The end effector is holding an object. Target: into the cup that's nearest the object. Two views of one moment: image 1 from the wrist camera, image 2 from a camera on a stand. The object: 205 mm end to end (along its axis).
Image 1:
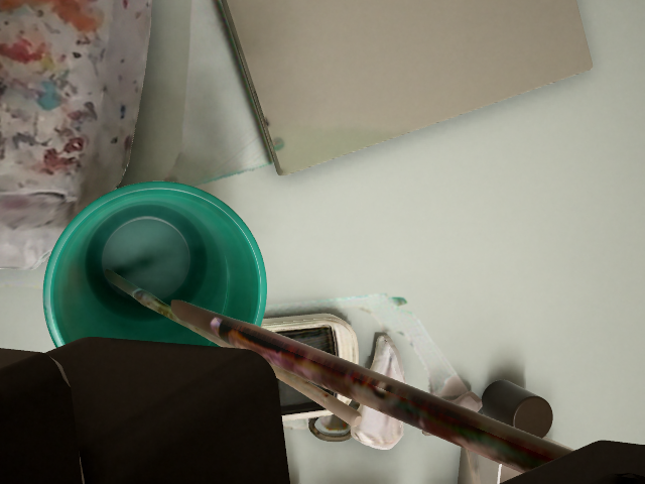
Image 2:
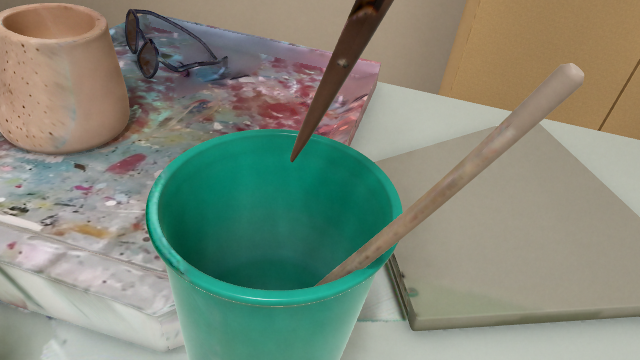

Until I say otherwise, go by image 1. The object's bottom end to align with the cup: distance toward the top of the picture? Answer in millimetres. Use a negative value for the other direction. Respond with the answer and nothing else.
+2.3
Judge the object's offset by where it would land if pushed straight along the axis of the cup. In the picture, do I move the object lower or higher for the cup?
Move it higher in the picture.
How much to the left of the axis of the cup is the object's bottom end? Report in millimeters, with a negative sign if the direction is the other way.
-4.1
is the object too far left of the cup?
no
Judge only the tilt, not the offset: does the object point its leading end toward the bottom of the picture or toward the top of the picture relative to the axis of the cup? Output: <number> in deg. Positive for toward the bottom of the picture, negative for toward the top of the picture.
-1
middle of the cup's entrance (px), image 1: [159, 293]
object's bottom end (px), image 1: [173, 306]
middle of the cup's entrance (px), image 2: [279, 194]
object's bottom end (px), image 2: [292, 157]
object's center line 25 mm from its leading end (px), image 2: [326, 93]
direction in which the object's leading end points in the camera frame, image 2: [-0.41, 0.68, 0.61]
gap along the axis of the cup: 17.8 mm
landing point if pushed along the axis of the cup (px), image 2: [288, 200]
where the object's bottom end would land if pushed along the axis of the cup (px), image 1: [170, 299]
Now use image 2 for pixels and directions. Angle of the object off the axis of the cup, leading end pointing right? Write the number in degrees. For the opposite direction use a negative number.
-18
